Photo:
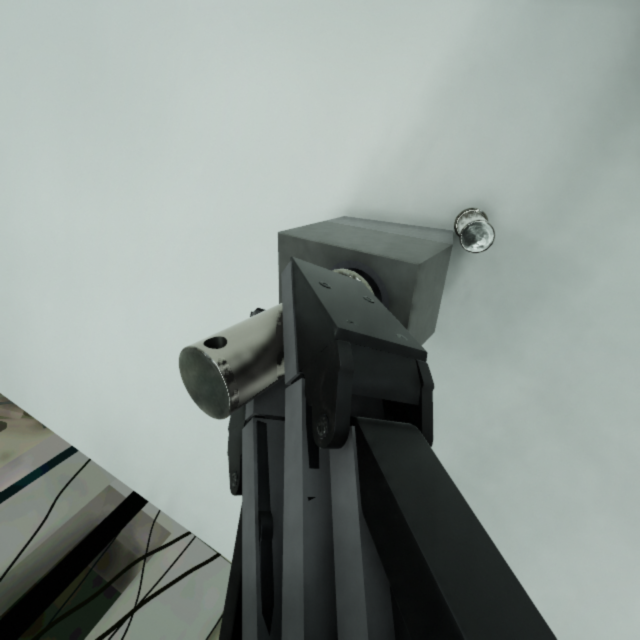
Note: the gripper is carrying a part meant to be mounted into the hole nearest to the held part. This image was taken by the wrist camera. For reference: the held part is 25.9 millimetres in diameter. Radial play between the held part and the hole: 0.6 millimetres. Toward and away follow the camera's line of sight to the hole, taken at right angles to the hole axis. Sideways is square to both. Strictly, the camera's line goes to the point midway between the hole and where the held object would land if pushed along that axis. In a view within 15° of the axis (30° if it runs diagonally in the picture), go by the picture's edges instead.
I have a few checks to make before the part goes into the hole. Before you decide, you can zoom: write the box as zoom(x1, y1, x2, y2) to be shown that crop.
zoom(100, 140, 410, 450)
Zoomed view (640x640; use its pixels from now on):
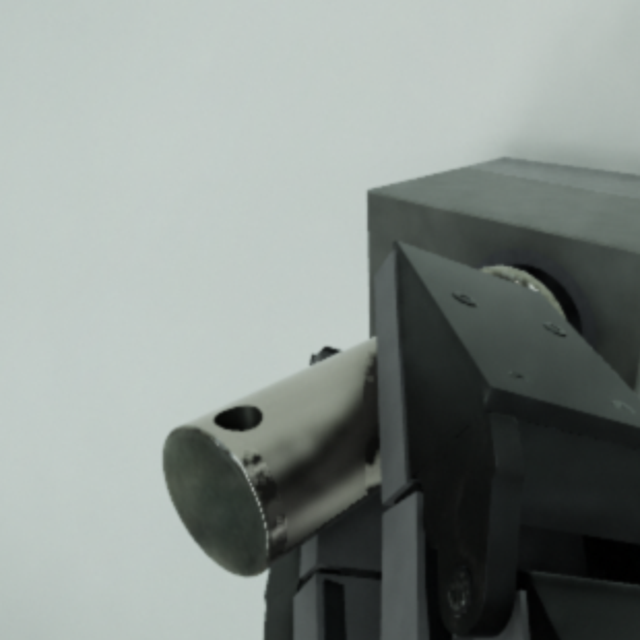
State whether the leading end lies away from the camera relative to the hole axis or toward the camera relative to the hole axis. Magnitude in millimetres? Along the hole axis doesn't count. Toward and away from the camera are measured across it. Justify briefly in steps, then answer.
Leading end at (511, 333), hole at (524, 327)
Gap along the axis ≈ 17.3 mm
Pushed straight in, it lands at (558, 307)
Its miss has a component of 39.6 px toward the camera
Scale that way ≈ 4.06 px/mm
Offset = 39.6 / 4.06 = 9.8 mm
So: toward, 9.8 mm
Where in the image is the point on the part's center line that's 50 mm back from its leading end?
(305, 451)
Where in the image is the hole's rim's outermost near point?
(572, 300)
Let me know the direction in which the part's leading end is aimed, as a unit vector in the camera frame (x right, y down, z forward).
[0.60, -0.34, 0.73]
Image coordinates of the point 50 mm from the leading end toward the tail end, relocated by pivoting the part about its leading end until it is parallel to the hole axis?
(305, 451)
